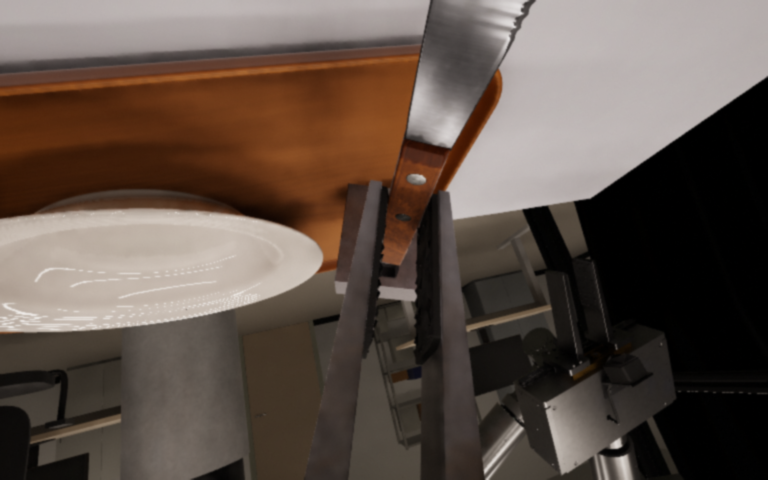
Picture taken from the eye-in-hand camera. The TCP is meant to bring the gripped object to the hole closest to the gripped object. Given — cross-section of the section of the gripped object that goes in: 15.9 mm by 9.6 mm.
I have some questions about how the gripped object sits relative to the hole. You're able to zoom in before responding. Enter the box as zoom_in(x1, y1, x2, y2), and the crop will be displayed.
zoom_in(320, 210, 440, 330)
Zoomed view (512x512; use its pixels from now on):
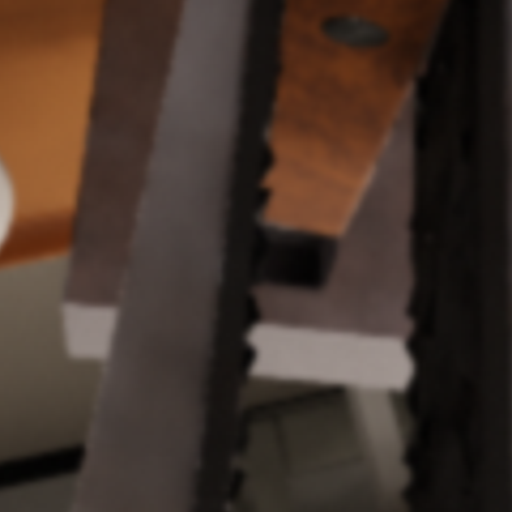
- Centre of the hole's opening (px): (273, 241)
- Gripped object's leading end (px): (295, 193)
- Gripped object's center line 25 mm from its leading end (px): (319, 124)
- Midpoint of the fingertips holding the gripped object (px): (359, 0)
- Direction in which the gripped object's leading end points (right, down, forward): [-0.09, 0.34, 0.94]
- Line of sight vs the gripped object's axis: 18.3°
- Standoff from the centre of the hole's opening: 28.5 mm
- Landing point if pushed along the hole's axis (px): (272, 257)

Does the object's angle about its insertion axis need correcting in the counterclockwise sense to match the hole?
Yes.

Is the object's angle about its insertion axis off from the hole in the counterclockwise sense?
No.

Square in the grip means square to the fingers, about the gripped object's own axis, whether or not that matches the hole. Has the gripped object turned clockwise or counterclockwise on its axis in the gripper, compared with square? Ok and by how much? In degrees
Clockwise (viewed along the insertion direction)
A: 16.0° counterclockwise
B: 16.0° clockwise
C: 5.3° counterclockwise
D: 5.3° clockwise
D

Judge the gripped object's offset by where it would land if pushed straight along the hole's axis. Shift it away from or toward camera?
Away

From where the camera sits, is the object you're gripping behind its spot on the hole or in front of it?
In front

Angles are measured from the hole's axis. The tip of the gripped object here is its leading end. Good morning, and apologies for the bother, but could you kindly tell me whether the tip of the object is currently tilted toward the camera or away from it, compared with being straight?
Away

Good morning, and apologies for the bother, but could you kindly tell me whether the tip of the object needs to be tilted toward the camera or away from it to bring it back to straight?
Toward
